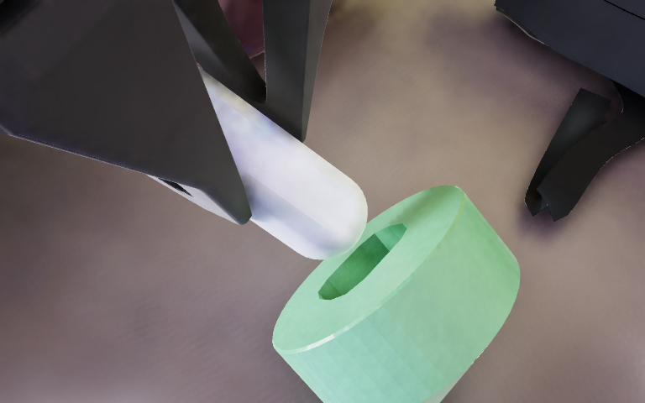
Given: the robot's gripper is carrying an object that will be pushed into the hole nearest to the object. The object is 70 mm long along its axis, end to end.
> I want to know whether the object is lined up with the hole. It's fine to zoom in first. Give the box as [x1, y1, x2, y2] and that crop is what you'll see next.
[180, 70, 450, 340]
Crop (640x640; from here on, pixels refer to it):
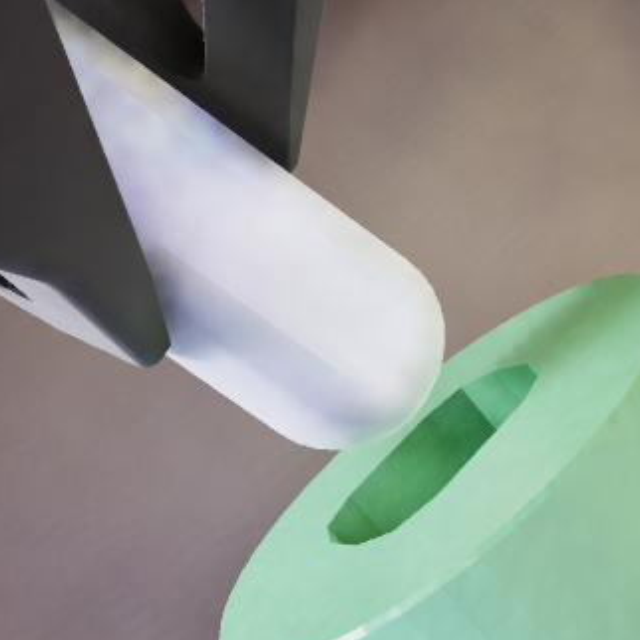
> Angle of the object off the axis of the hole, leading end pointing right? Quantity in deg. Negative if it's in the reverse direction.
14
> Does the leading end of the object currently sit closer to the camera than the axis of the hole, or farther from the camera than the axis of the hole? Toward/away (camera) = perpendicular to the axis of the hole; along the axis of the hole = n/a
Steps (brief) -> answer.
Leading end at (418, 399), hole at (430, 451)
Gap along the axis ≈ 4.8 mm
Pushed straight in, it lands at (445, 431)
Its miss has a component of 6.0 px farther from the camera
Scale that way ≈ 2.49 px/mm
Offset = 6.0 / 2.49 = 2.4 mm
=> Farther
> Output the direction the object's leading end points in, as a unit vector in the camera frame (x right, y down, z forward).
[0.80, 0.58, 0.15]
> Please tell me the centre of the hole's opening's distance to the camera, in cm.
11.8 cm
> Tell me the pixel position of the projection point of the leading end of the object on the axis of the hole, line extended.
(403, 418)
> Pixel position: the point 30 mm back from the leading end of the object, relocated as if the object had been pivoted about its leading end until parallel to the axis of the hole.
(242, 190)
